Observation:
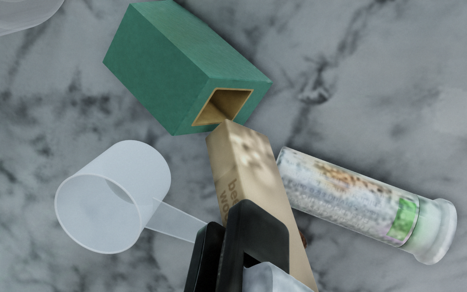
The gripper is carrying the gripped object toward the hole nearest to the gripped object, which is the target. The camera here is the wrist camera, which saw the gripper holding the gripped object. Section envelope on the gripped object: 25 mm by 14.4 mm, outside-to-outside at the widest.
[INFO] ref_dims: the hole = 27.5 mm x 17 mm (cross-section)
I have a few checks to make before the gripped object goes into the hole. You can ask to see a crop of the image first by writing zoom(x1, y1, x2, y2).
zoom(140, 90, 310, 260)
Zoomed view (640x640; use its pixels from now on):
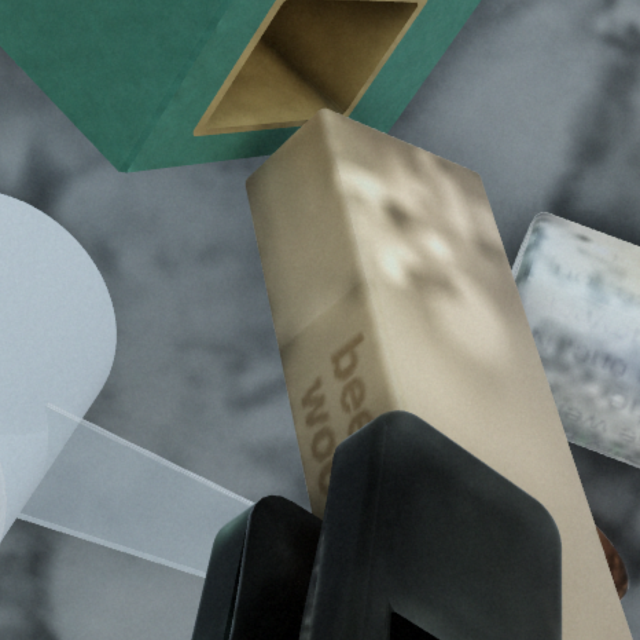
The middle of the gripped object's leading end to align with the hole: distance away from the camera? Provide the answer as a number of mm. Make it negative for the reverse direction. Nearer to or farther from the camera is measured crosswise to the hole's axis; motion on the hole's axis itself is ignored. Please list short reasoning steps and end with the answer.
Leading end at (364, 175), hole at (317, 62)
Gap along the axis ≈ 8.6 mm
Pushed straight in, it lands at (314, 127)
Its miss has a component of 42.5 px farther from the camera
Scale that way ≈ 3.55 px/mm
Offset = 42.5 / 3.55 = 12.0 mm
Final answer: -12.0
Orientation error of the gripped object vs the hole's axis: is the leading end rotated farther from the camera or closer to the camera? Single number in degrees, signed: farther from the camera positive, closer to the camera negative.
22
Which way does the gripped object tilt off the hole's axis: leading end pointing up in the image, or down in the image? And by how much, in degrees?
24 degrees up
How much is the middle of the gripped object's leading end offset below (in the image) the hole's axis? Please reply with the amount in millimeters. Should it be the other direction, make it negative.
5.4
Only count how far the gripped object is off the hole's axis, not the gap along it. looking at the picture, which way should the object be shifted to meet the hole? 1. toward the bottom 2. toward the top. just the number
2
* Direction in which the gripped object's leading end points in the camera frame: [-0.20, -0.78, 0.59]
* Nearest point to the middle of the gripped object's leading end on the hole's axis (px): (370, 113)
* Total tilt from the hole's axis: 32 degrees
